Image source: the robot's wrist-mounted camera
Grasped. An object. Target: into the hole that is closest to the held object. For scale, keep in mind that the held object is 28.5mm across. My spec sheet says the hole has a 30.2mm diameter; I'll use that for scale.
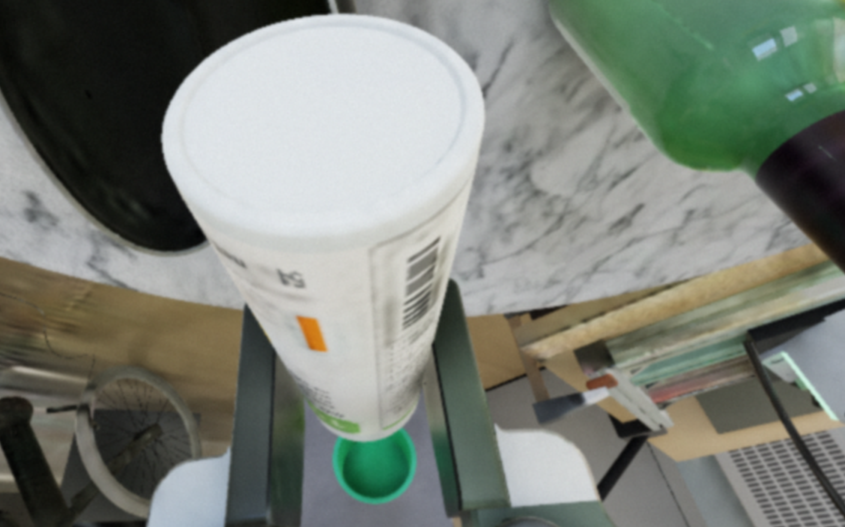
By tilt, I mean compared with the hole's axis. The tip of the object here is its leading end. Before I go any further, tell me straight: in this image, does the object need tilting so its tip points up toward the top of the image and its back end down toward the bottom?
No

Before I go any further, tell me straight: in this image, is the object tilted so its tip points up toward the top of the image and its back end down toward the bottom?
Yes

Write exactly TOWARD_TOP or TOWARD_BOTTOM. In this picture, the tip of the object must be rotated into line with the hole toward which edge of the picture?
TOWARD_BOTTOM
